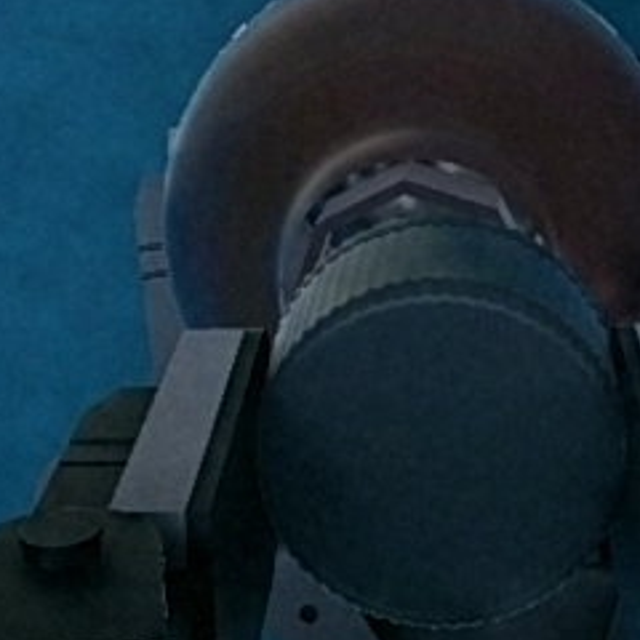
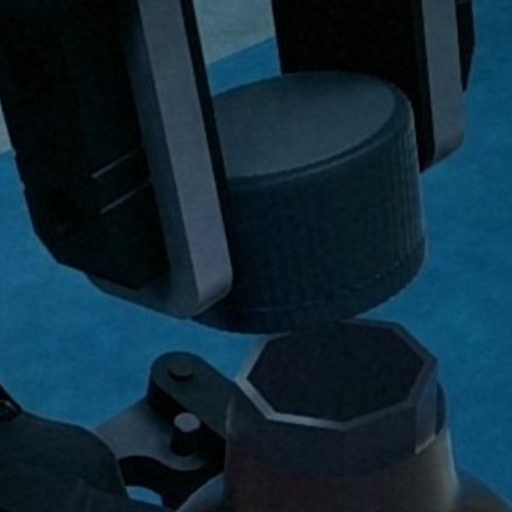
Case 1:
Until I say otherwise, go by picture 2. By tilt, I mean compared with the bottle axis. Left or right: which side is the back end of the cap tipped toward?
Left
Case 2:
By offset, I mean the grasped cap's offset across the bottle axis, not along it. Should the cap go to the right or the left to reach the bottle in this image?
The right
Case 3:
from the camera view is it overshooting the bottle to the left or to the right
to the left
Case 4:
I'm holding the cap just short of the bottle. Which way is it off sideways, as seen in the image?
Left.
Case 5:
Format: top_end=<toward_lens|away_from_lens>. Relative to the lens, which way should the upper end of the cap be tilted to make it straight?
top_end=toward_lens
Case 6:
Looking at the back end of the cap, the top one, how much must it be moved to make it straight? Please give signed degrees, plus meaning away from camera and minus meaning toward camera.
-5°
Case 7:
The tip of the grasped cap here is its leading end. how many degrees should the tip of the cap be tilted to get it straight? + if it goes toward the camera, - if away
-5°
